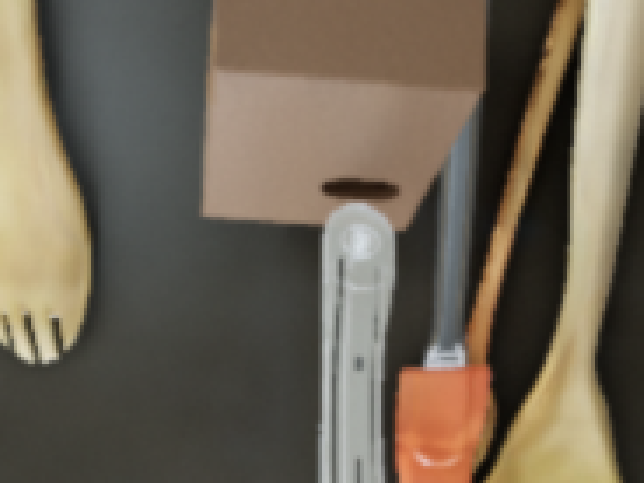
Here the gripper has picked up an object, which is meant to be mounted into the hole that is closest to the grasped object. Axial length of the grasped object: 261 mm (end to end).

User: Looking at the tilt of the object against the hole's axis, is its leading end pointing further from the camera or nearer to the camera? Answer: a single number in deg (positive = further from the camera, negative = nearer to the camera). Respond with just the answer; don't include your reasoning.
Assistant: 14.4
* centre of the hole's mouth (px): (361, 190)
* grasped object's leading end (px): (358, 209)
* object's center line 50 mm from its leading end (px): (356, 336)
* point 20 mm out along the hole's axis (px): (359, 250)
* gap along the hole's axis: 5.8 mm
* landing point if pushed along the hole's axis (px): (359, 191)
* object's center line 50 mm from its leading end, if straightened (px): (354, 359)
